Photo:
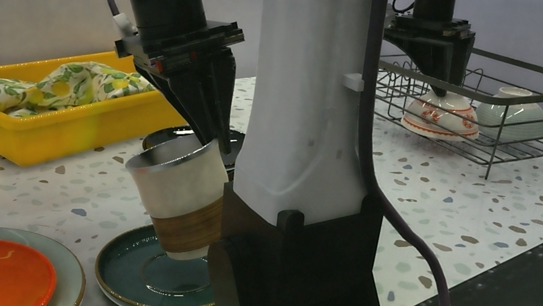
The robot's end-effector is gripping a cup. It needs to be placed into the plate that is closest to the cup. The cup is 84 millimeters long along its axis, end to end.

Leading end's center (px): (203, 241)
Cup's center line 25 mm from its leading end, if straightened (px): (205, 214)
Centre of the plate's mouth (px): (179, 260)

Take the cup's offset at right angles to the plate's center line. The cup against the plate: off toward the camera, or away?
toward the camera

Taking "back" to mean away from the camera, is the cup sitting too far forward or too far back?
too far forward

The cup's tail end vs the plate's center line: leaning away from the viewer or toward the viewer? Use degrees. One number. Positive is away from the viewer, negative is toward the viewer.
+8
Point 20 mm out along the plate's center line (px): (180, 239)
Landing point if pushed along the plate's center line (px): (202, 264)

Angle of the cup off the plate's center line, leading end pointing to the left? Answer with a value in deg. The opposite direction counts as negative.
-20

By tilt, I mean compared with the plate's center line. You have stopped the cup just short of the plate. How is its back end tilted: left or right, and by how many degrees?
Left, 20°
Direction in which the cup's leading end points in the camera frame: [0.28, 0.92, 0.26]
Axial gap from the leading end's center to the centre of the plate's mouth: 22.4 mm
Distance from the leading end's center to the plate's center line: 21.1 mm
